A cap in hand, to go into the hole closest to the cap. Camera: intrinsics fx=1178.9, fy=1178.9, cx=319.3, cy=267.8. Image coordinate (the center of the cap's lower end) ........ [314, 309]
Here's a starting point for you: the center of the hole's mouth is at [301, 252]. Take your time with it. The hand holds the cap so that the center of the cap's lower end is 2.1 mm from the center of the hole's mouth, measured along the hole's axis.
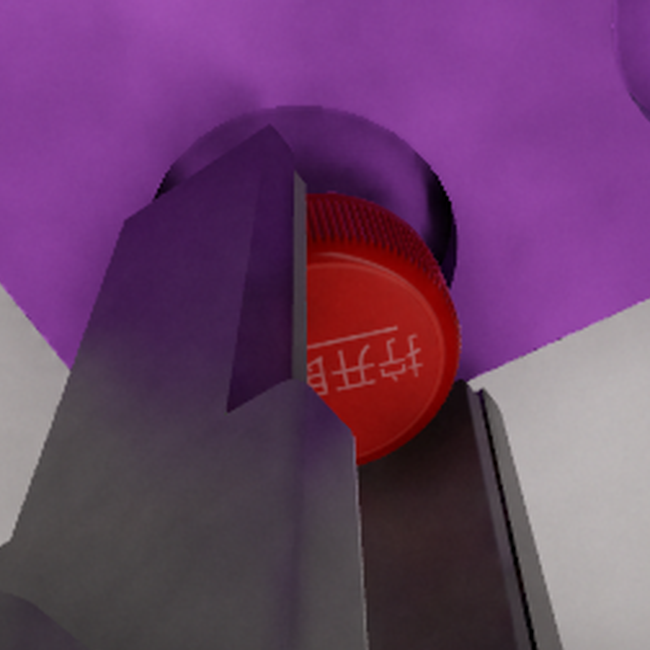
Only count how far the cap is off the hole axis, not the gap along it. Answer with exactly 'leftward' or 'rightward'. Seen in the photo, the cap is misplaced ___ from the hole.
rightward
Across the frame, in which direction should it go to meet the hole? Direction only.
left
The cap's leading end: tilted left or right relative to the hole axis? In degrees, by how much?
Left, 7°
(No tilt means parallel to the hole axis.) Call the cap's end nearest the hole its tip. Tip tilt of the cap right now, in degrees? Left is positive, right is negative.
+7°
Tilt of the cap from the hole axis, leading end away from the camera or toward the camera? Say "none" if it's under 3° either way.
none
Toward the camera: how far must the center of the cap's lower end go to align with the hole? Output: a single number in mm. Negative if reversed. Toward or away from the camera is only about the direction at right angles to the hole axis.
6.3
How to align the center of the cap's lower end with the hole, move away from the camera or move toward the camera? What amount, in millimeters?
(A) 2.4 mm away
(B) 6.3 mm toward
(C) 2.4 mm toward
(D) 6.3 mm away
B
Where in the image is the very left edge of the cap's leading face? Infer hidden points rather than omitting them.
[183, 312]
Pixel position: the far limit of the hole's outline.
[296, 381]
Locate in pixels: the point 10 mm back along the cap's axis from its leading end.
[324, 355]
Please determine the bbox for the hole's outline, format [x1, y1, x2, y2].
[146, 105, 457, 381]
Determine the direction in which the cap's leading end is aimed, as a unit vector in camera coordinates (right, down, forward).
[-0.12, -0.46, 0.88]
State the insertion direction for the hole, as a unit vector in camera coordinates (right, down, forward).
[0.01, -0.48, 0.88]
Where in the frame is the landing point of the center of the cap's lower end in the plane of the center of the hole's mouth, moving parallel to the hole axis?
[314, 300]
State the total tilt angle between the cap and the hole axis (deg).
8°
